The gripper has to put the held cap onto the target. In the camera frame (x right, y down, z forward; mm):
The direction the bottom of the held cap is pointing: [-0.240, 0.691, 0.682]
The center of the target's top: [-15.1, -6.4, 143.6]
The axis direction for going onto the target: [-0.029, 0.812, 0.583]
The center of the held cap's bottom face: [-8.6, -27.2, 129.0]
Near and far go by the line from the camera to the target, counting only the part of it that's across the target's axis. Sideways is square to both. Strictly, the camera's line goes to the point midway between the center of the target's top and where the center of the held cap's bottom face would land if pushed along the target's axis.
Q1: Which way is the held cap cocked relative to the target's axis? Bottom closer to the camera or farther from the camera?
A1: farther
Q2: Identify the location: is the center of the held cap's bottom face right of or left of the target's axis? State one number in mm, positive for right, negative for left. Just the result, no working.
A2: 5.8
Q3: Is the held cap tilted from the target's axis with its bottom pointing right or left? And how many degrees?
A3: left, 11.5°
